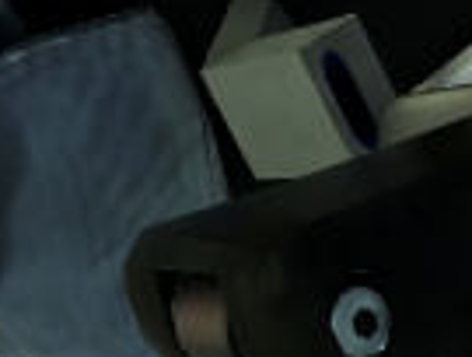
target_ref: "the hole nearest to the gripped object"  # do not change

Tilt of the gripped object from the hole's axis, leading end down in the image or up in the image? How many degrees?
down, 4°

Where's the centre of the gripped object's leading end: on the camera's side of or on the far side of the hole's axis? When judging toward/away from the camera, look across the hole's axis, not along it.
far side

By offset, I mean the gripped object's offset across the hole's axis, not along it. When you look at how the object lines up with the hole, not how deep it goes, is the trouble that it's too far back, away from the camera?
Yes
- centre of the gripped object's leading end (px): [388, 141]
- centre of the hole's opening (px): [350, 101]
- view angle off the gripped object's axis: 41°
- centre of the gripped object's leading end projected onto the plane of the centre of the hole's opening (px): [374, 143]
